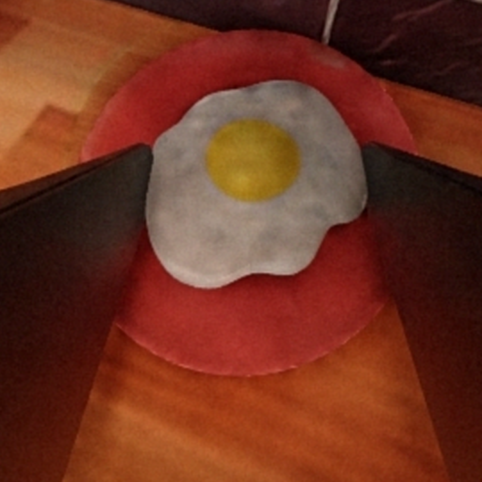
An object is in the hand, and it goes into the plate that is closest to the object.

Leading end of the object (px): [255, 169]
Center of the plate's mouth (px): [256, 160]
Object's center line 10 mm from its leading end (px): [254, 150]
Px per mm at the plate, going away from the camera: 3.4
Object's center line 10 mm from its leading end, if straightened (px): [254, 155]
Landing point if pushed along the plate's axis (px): [255, 174]
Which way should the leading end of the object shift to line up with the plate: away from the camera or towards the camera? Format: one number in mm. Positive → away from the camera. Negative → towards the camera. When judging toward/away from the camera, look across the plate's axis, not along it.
+4.0
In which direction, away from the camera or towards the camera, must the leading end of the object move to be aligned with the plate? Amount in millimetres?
Away, 4.0 mm
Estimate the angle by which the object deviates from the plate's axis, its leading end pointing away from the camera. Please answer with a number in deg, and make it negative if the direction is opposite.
-8
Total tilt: 8°
